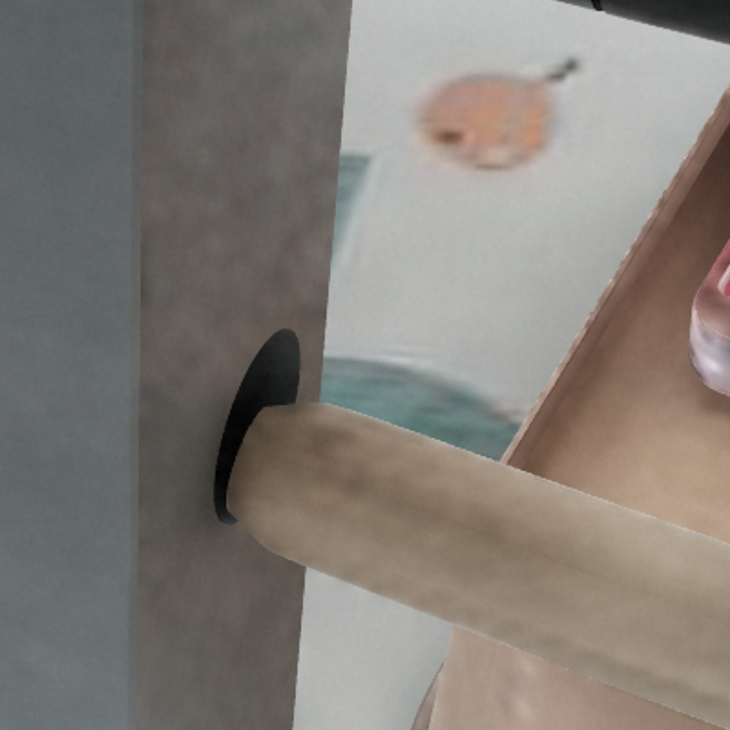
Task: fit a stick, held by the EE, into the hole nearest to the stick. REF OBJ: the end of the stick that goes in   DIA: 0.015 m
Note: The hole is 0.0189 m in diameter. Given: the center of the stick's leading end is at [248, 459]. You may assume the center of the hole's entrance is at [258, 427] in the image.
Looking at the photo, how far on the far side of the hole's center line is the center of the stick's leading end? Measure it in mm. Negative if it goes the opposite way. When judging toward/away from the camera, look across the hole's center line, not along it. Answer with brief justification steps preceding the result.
Leading end at [248, 459], hole at [258, 427]
Gap along the axis ≈ 1.2 mm
Pushed straight in, it lands at [236, 455]
Its miss has a component of 11.9 px toward the camera
Scale that way ≈ 3.31 px/mm
Offset = 11.9 / 3.31 = 3.6 mm
Answer: -3.6
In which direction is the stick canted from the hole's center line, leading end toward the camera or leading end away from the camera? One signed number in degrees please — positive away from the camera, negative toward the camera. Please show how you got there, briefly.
If it were straight, the stick would be seen about 72° from end-on
It's seen about 77° from end-on
Its back end leans 77 - 72 = 5° away from the camera, so its leading end points toward the camera
Answer: -5
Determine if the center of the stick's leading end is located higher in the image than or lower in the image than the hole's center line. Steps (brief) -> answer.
Leading end at [248, 459], hole at [258, 427]
Gap along the axis ≈ 1.2 mm
Pushed straight in, it lands at [236, 455]
Its miss has a component of 32.8 px down in the image
Scale that way ≈ 11.01 px/mm
Offset = 32.8 / 11.01 = 3.0 mm
Answer: lower
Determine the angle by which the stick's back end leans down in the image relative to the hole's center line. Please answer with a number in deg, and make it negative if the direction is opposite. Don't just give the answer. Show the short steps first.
Leading end at [248, 459]
30 mm back along its center line: [559, 572]
If it were straight, that would be at [560, 560]
The difference has a component of 11.6 px down in the image
At about 11.53 px/mm, that's 11.6 / 11.53 = 1.0 mm
Its back end leans asin(1.0 / 30) = 2° that way, so its leading end points up in the image
Answer: 2
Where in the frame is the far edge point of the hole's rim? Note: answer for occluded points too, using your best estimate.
[286, 437]
